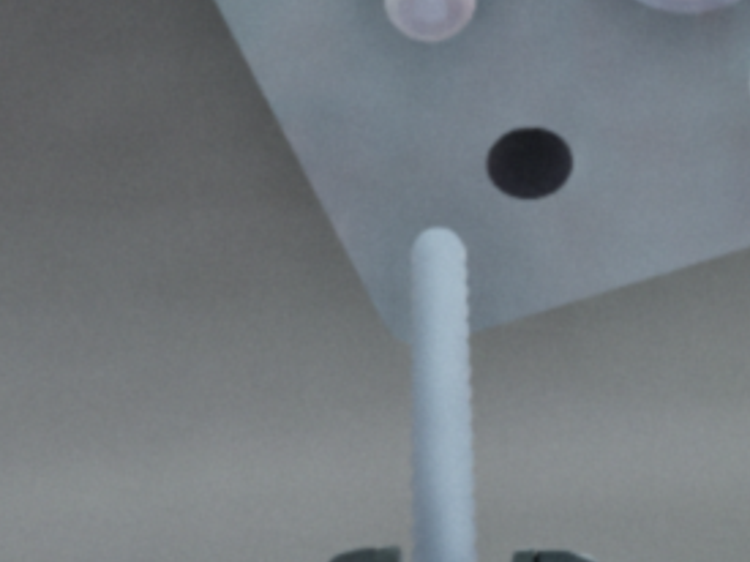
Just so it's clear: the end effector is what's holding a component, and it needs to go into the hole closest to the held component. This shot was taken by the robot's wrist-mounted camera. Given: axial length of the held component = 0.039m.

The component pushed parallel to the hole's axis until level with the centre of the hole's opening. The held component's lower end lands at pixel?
(435, 123)
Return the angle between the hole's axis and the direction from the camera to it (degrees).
34°
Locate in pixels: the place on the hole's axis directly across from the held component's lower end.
(540, 289)
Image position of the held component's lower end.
(438, 246)
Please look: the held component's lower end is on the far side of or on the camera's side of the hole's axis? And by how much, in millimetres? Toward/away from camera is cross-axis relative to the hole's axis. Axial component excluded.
Camera's side, 3.7 mm
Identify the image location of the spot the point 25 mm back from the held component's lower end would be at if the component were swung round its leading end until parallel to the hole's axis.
(442, 529)
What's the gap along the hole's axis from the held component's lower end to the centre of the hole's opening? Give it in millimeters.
14.3 mm
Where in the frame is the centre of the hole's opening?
(529, 163)
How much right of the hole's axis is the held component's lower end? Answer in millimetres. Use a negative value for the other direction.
-6.3
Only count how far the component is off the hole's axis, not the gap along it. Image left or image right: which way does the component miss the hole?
Image left
